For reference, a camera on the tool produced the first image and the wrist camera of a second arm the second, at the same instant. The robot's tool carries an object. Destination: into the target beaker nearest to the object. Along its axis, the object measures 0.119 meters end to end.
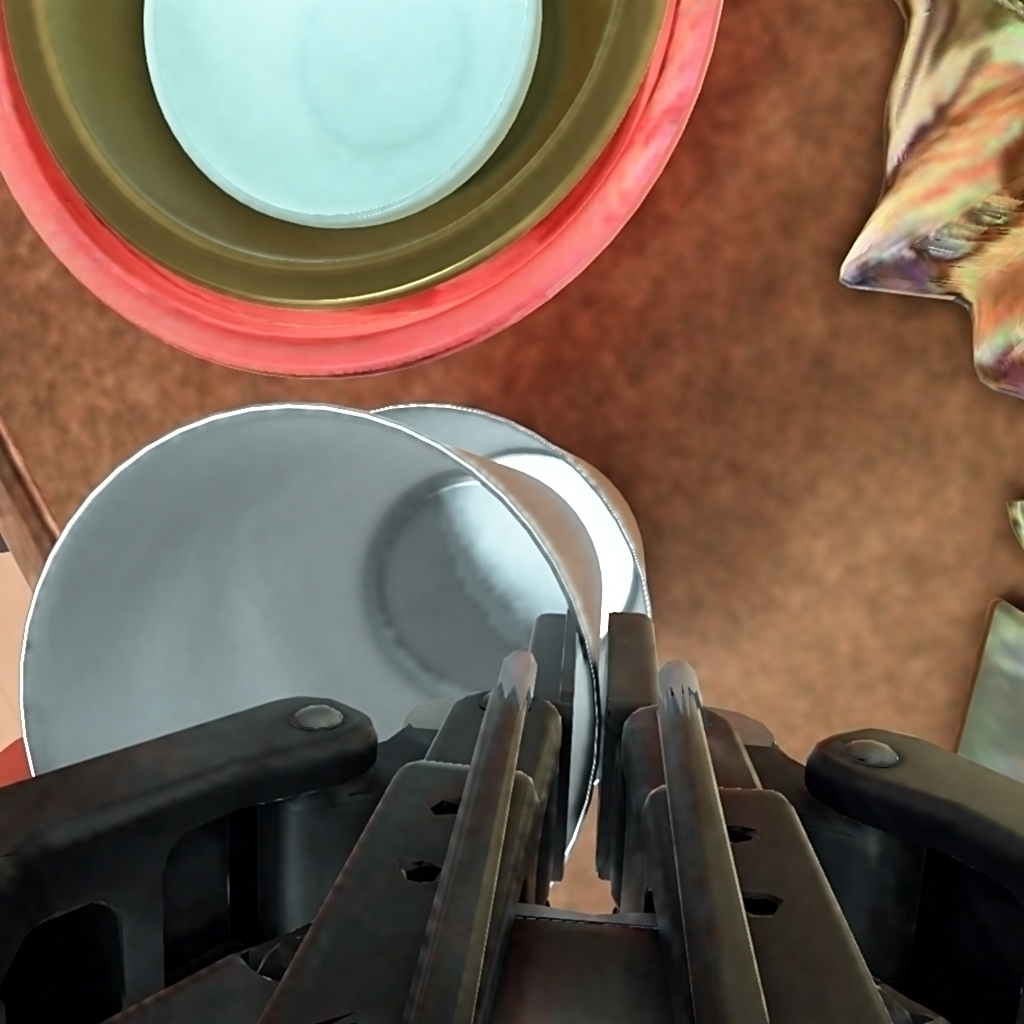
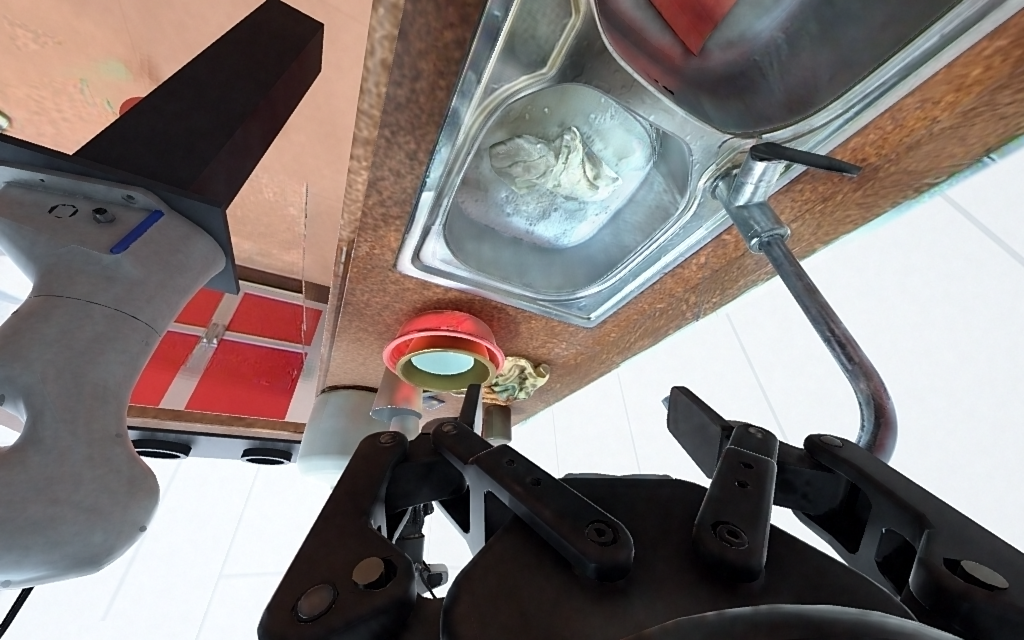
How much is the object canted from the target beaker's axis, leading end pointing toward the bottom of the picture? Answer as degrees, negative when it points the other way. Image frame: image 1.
+1
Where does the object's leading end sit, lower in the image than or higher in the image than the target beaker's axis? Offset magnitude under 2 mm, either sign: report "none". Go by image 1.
higher
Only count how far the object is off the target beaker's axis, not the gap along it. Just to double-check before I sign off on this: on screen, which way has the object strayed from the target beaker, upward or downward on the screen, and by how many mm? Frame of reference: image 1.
Upward, 12.8 mm
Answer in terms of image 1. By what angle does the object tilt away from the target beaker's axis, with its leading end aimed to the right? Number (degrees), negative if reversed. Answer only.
-2
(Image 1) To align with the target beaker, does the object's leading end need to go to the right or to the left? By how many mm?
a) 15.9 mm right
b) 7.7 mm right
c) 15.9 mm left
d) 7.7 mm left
c
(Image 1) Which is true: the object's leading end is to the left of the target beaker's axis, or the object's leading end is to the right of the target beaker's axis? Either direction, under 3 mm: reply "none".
right
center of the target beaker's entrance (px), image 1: (424, 630)
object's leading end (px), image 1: (481, 585)
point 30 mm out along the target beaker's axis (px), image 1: (385, 657)
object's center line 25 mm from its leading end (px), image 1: (457, 601)
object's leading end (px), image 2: (405, 418)
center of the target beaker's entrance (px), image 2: (396, 415)
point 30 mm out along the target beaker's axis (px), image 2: (394, 428)
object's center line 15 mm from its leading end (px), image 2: (405, 425)
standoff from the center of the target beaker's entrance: 5.6 mm
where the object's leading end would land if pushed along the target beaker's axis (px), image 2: (406, 416)
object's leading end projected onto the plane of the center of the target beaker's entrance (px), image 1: (487, 581)
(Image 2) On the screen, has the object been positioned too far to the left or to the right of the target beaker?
It has been positioned too far to the right.
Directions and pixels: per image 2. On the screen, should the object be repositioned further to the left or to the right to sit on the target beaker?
It should be repositioned further to the left.
